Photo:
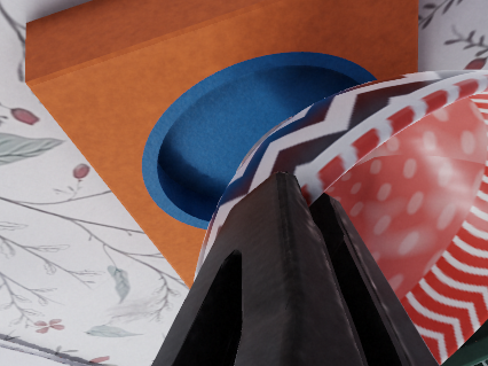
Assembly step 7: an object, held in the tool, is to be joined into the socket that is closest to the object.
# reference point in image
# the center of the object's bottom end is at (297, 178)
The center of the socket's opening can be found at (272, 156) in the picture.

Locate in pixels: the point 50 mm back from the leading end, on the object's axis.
(405, 288)

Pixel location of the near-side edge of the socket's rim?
(241, 75)

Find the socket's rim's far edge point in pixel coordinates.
(294, 214)

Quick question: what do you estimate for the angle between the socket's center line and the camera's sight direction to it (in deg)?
50°

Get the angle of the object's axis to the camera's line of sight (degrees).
51°

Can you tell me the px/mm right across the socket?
3.0

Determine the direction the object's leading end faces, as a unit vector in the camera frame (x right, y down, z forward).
[-0.53, -0.56, 0.63]

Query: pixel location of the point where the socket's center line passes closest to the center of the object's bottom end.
(283, 188)

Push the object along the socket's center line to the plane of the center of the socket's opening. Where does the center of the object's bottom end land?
(285, 146)

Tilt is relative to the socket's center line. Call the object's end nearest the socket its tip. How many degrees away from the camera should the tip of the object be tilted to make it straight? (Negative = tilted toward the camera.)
-5°

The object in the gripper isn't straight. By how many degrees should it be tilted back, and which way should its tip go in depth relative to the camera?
5°, tip toward the camera

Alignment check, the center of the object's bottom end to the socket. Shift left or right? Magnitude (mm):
Left, 5 mm

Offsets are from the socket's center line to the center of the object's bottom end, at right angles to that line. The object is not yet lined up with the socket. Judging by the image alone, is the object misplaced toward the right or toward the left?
Toward the right

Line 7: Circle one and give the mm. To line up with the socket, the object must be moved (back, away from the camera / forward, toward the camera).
Back, away from the camera, 3 mm

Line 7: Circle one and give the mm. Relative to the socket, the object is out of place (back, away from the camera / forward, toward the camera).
Forward, toward the camera, 3 mm

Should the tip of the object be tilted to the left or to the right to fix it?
The tip should be tilted to the right.

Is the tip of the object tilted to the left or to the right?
The tip is tilted to the left.
